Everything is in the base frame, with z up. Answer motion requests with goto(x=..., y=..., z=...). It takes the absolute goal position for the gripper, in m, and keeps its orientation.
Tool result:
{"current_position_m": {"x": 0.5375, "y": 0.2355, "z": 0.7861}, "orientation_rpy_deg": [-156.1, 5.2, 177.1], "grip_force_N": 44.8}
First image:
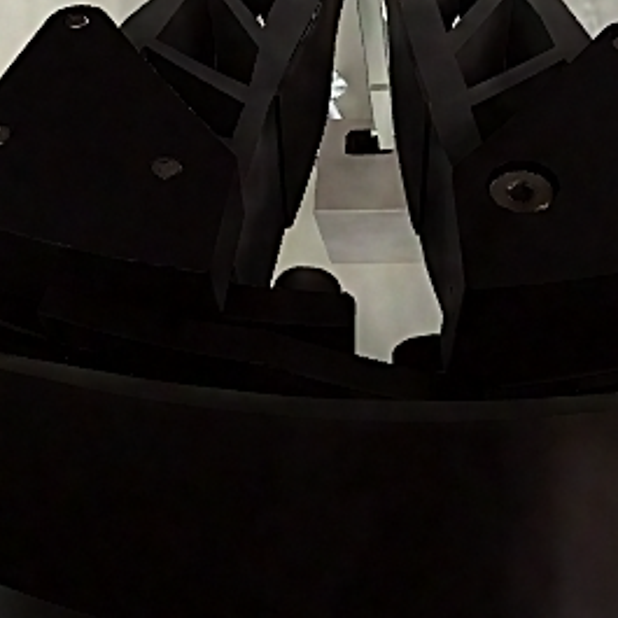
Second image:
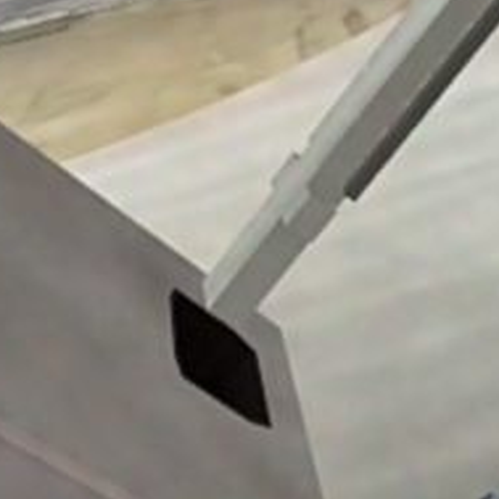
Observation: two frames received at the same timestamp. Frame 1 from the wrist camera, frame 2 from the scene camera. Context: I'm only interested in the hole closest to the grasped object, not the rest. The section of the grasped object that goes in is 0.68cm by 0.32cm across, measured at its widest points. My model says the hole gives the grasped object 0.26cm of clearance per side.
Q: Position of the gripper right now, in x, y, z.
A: {"x": 0.5375, "y": 0.2355, "z": 0.7861}

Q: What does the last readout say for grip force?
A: 44.8 N

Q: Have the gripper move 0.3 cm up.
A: goto(x=0.5375, y=0.2355, z=0.7891)
